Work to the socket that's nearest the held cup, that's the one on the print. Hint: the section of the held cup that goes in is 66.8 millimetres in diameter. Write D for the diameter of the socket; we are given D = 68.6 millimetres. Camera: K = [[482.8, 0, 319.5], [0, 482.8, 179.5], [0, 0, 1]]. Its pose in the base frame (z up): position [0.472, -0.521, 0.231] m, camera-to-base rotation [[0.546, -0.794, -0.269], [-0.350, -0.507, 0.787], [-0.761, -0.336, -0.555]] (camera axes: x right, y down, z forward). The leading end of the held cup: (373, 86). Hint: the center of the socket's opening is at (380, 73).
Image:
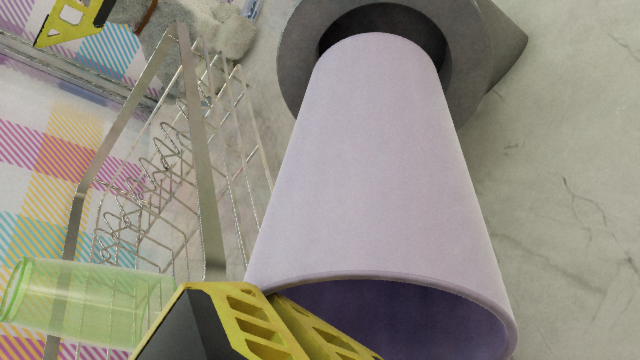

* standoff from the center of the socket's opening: 9 mm

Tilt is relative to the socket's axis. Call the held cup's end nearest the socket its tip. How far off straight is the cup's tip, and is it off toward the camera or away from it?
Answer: 13°, toward the camera

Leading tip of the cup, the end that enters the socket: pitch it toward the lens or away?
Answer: Away
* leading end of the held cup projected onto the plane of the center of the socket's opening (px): (373, 78)

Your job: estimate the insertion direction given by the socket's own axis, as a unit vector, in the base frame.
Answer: [0.32, 0.89, -0.33]
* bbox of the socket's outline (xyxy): [312, 2, 452, 132]

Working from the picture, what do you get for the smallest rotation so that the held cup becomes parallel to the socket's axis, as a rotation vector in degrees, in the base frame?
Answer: [-8, 6, 8]

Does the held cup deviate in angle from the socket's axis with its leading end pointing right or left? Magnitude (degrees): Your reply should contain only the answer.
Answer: left, 1°

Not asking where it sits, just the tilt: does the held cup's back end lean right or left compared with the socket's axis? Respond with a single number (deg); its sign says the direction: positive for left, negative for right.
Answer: -1

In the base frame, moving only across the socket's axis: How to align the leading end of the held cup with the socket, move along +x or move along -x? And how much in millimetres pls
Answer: +x, 4 mm

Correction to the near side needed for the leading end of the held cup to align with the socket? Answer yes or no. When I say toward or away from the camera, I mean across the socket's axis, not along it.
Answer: yes
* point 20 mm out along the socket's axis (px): (380, 91)
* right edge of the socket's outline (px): (451, 73)
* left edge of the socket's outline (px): (312, 72)
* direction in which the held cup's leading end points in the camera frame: [0.08, -0.76, 0.65]
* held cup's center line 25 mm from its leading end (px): (372, 120)
